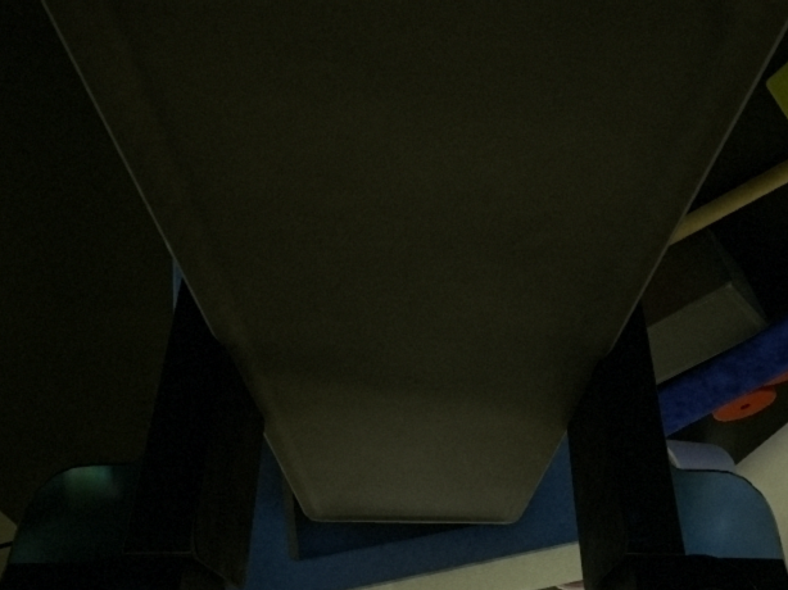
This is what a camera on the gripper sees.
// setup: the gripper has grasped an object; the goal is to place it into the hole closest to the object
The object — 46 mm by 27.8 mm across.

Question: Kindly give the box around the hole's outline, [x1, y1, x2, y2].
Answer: [277, 401, 511, 562]

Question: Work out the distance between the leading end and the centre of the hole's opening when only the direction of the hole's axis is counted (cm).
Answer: 0.3 cm

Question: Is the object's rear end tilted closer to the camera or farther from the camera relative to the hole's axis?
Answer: closer

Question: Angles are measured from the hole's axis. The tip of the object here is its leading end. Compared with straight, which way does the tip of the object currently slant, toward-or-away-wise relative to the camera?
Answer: Away from the camera

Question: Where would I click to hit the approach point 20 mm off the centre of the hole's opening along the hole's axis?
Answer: [391, 438]

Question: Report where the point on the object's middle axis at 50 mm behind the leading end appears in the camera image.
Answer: [418, 359]

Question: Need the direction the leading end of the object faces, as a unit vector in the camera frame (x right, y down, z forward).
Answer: [-0.10, 0.45, 0.89]

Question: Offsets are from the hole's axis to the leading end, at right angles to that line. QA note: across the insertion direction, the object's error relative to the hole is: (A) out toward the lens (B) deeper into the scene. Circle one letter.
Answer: B

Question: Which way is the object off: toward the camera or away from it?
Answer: Away from the camera, 2 mm.

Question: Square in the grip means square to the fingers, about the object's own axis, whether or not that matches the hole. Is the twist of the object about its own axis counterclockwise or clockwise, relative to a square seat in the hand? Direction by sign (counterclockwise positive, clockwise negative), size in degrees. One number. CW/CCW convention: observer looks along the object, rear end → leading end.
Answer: -1

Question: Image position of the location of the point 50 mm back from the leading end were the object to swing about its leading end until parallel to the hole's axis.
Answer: [419, 341]

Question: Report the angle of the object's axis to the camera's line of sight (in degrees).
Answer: 19°

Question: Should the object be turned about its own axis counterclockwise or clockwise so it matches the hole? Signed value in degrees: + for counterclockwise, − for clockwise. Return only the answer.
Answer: 12

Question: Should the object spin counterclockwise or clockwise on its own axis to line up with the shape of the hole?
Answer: counterclockwise

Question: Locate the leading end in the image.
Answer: [416, 462]

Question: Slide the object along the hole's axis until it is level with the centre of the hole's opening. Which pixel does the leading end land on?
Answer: [416, 467]

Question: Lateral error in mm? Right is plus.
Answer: 5 mm

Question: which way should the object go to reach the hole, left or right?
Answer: left

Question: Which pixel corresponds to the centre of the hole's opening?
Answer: [393, 475]
